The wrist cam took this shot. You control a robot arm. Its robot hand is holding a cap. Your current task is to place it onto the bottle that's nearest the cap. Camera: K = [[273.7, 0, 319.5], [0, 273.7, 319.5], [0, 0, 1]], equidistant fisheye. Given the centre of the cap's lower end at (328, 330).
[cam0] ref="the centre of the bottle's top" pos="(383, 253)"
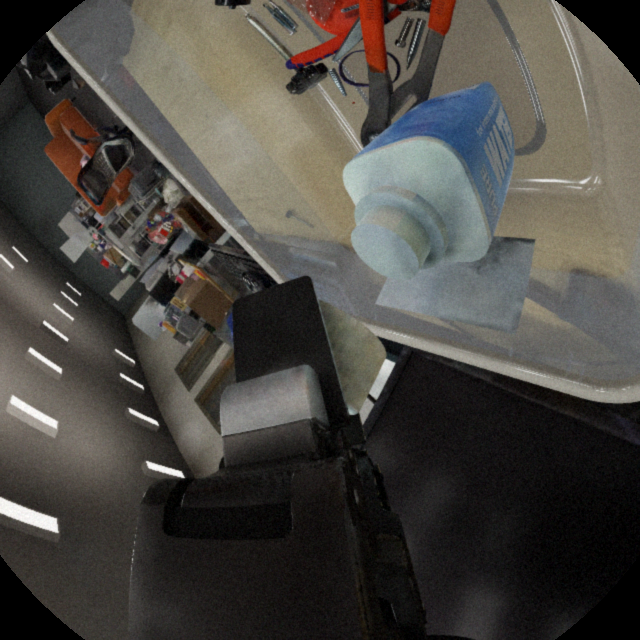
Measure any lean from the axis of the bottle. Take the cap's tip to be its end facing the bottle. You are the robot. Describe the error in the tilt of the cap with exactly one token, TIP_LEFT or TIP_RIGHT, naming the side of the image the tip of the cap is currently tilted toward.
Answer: TIP_LEFT
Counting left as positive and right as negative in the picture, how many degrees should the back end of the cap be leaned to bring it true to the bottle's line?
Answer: 6°
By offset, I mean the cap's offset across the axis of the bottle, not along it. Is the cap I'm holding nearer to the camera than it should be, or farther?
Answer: It's farther than it should be.
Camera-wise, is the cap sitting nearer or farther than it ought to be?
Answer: farther
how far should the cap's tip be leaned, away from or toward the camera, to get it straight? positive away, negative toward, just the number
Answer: -4°
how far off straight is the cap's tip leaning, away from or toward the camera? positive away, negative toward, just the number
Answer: +4°
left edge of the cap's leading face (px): (273, 299)
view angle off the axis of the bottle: 56 degrees
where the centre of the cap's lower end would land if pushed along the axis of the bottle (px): (381, 255)
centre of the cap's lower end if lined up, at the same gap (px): (330, 330)
